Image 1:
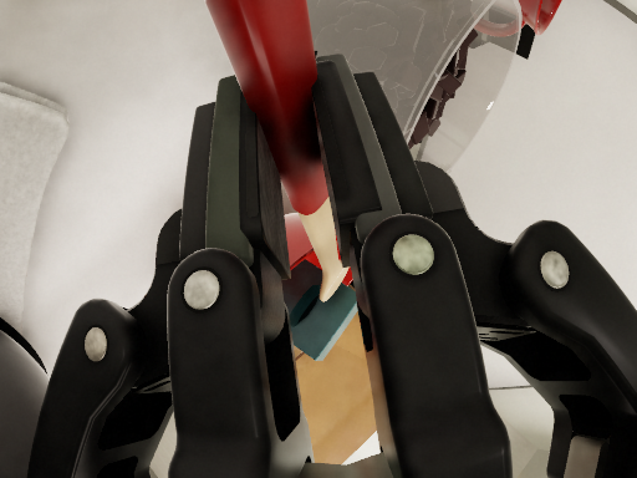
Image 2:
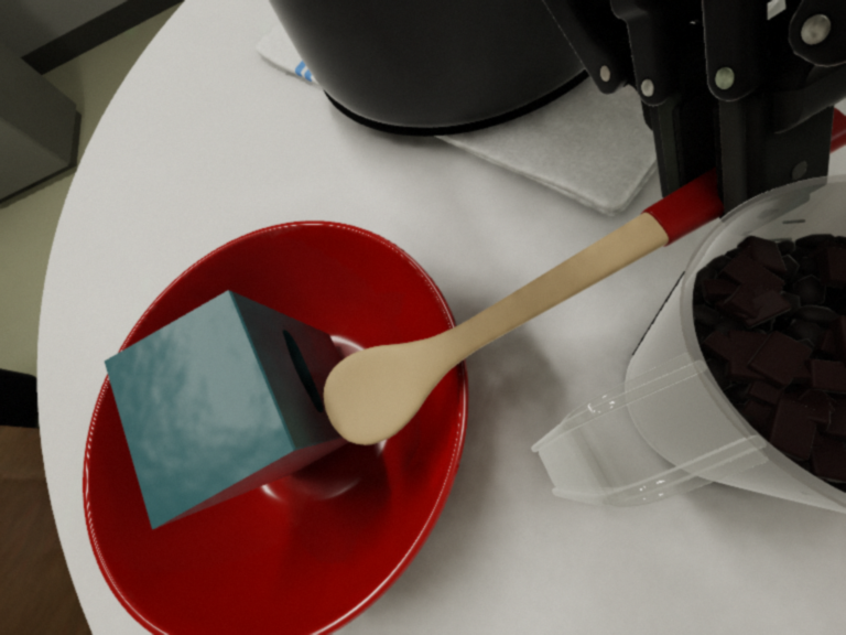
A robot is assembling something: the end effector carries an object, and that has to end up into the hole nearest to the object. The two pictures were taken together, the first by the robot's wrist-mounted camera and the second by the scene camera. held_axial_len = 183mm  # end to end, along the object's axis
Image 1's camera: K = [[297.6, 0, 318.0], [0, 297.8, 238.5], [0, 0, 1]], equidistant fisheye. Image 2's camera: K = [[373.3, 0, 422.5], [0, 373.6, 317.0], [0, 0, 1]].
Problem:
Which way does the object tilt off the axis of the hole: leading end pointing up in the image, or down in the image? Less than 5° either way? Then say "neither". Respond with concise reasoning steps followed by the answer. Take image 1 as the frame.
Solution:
Leading end at (336, 286)
50 mm back along its center line: (330, 264)
If it were straight, that would be at (330, 262)
The difference has a component of 2.0 px down in the image
At about 1.88 px/mm, that's 2.0 / 1.88 = 1.1 mm
Its rear end leans asin(1.1 / 50) = 1° that way, so its leading end points up in the image
=> neither
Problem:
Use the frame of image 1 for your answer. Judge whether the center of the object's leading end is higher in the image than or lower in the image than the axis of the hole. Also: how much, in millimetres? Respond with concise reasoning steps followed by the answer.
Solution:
Leading end at (336, 286), hole at (305, 305)
Gap along the axis ≈ 6.4 mm
Pushed straight in, it lands at (336, 288)
Its miss has a component of 16.6 px up in the image
Scale that way ≈ 1.43 px/mm
Offset = 16.6 / 1.43 = 11.6 mm
=> 11.6 mm higher
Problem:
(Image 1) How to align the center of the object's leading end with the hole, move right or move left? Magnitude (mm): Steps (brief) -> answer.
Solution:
Leading end at (336, 286), hole at (305, 305)
Gap along the axis ≈ 6.4 mm
Pushed straight in, it lands at (336, 288)
Its miss has a component of 31.7 px right
Scale that way ≈ 1.46 px/mm
Offset = 31.7 / 1.46 = 21.7 mm
=> 21.7 mm left
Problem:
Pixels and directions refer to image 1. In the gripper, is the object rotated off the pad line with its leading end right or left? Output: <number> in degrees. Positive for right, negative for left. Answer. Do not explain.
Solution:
1
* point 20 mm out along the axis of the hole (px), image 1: (299, 300)
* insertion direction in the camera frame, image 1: [0.12, 0.39, 0.91]
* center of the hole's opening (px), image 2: (302, 369)
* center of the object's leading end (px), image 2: (330, 417)
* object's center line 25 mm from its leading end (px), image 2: (396, 379)
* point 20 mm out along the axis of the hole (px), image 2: (349, 343)
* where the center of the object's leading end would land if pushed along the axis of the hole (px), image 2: (313, 427)
